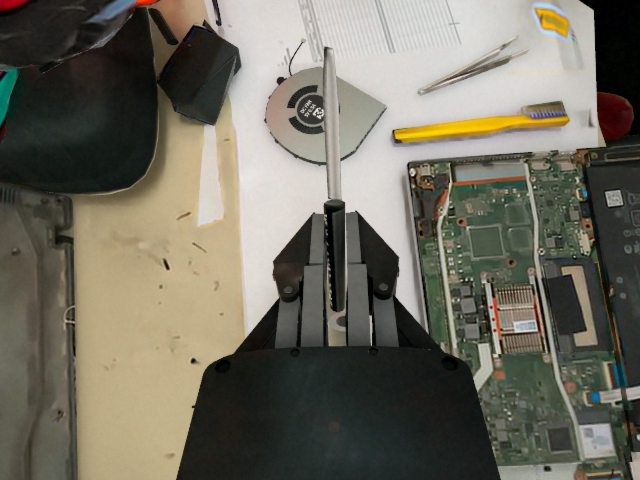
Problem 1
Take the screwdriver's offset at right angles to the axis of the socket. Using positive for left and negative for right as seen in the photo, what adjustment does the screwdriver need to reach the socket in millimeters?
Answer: -4.0 mm

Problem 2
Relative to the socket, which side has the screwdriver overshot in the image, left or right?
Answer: Left

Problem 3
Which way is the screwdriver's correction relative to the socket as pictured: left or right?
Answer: Right

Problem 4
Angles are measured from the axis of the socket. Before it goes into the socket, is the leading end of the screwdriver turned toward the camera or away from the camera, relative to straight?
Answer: away

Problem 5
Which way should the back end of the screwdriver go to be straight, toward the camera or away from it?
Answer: Away from the camera, by 12°.

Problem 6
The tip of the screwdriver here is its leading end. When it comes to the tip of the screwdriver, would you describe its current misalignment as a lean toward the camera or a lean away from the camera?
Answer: Away

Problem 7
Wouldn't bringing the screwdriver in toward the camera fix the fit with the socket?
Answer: No

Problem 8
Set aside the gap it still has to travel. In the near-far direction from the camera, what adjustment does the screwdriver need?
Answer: Move it farther from the camera.
